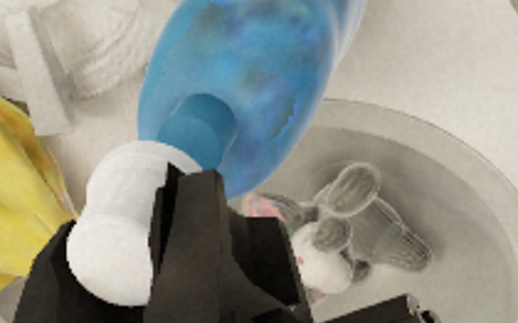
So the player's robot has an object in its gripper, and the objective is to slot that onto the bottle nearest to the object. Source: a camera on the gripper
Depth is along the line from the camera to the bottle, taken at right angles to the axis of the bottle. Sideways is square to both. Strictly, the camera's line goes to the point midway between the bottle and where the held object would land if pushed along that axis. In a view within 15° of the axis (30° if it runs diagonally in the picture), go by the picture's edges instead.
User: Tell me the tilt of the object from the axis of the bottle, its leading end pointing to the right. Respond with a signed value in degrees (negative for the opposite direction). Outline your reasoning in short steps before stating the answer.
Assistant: Leading end at [154, 195]
20 mm back along its center line: [123, 253]
If it were straight, that would be at [116, 251]
The difference has a component of 7.4 px to the right
At about 5.51 px/mm, that's 7.4 / 5.51 = 1.3 mm
Its back end leans asin(1.3 / 20) = 4° that way, so its leading end points to the left
Answer: -4
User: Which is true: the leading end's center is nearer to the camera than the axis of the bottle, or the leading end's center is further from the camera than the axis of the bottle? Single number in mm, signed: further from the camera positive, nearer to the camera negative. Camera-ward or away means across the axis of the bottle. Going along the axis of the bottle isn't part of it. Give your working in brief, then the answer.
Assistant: Leading end at [154, 195], bottle at [188, 148]
Gap along the axis ≈ 20.3 mm
Pushed straight on, it lands at [186, 150]
Its miss has a component of 2.4 px further from the camera
Scale that way ≈ 3.79 px/mm
Offset = 2.4 / 3.79 = 0.6 mm
Answer: 0.6
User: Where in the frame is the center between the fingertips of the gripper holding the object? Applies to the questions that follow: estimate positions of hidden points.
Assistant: [151, 213]
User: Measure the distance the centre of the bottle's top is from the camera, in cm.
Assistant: 17.7 cm
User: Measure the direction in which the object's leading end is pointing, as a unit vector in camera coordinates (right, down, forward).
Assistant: [0.29, -0.53, 0.80]
